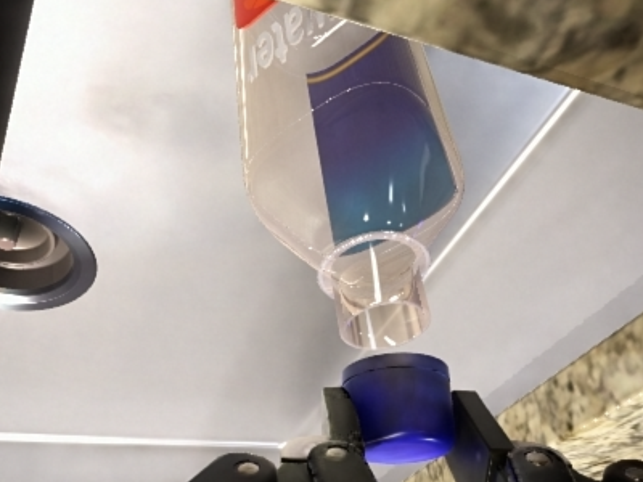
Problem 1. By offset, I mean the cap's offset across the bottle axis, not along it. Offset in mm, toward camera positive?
-13 mm

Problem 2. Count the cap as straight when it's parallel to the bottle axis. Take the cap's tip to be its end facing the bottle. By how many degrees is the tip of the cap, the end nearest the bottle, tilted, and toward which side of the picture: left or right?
7° to the right

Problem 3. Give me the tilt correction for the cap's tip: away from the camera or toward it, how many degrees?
Away from the camera, 5°

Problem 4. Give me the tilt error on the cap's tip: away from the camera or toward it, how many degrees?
Toward the camera, 5°
